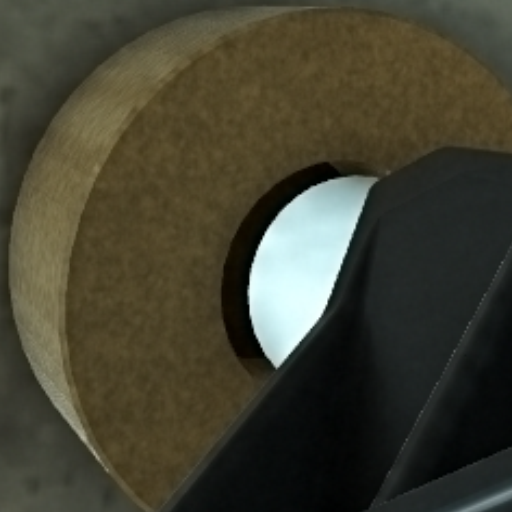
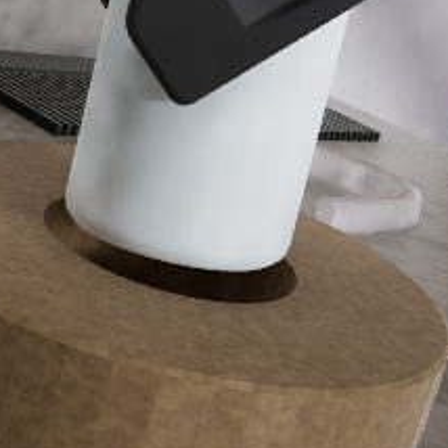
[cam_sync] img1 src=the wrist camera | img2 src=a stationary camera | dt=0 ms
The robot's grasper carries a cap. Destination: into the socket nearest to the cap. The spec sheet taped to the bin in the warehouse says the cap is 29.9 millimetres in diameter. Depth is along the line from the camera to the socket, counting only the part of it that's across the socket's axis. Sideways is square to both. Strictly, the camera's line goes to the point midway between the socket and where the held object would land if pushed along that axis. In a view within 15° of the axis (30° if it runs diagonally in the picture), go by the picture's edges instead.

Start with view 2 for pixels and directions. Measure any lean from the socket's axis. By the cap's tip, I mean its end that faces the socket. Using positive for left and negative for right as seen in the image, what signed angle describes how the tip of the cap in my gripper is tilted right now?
-3°
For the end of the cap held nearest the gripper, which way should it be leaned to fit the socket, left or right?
right
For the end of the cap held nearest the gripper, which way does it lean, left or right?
left
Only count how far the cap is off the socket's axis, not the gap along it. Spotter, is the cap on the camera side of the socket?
Yes
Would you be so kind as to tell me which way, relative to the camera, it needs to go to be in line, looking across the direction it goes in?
Away from the camera
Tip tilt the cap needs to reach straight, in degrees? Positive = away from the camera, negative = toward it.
+3°
